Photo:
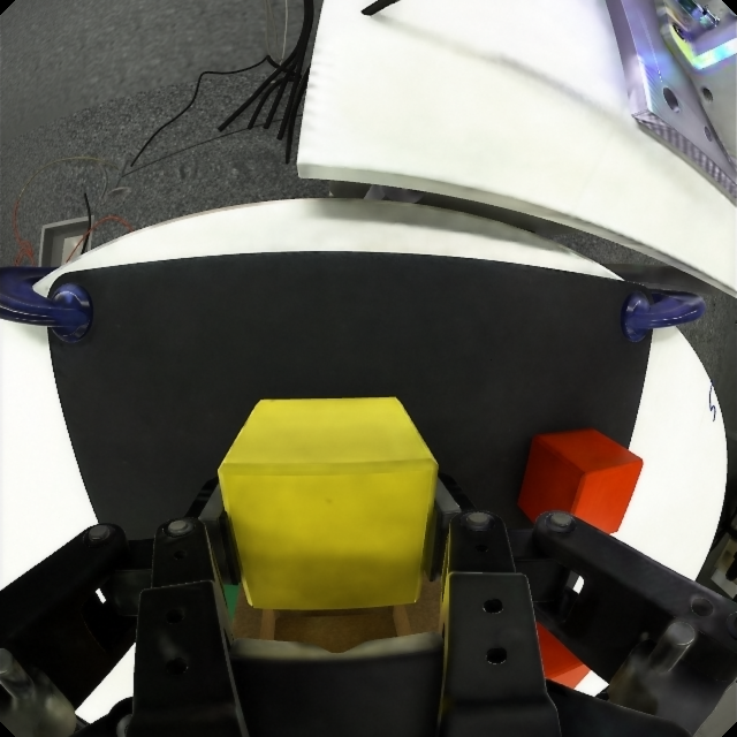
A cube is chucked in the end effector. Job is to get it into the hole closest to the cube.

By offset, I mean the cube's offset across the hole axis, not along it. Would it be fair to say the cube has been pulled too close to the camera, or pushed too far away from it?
pushed
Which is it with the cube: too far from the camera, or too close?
Too far from the camera, 14 mm.
